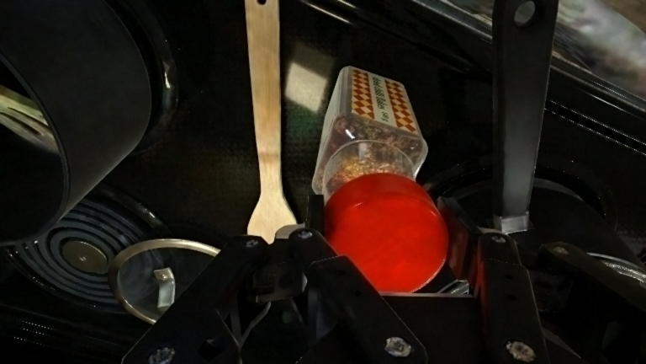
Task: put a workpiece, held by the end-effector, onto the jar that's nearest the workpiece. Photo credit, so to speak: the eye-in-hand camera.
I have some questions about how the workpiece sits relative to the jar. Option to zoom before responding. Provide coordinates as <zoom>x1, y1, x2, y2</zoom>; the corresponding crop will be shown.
<zoom>260, 120, 490, 350</zoom>
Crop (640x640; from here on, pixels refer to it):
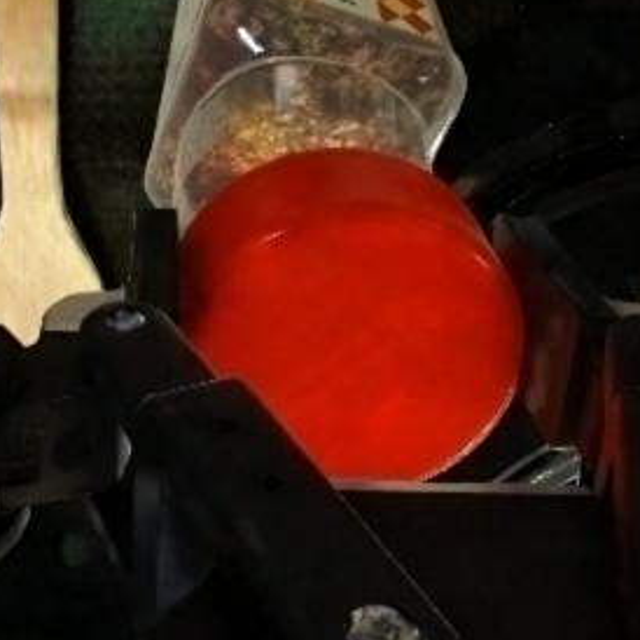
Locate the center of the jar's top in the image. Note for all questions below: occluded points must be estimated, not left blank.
[305, 234]
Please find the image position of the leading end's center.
[327, 296]
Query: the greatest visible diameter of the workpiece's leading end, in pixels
326 px
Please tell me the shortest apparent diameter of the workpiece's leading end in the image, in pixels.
277 px
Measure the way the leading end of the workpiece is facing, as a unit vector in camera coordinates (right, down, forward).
[-0.02, -0.40, 0.92]
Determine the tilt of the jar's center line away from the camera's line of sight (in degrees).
37 degrees
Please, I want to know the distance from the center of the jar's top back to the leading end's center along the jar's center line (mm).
13.9 mm
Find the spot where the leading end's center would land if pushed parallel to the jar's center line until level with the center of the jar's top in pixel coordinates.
[322, 248]
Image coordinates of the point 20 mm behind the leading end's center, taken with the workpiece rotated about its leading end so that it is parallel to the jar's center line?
[335, 378]
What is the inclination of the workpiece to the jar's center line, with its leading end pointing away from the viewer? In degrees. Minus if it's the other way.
+9
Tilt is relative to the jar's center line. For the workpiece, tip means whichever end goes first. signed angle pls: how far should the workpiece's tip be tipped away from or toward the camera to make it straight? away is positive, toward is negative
-9°
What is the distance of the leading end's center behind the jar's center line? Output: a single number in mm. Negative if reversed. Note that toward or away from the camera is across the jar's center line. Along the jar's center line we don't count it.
+3.4
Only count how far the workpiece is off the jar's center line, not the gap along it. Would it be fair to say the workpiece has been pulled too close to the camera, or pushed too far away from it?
pushed
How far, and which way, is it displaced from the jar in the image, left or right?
3.1 mm right
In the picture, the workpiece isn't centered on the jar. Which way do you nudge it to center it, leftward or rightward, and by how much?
Leftward, 3.1 mm
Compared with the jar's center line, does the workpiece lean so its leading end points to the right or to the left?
Left
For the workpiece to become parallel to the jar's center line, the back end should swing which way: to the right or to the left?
Left
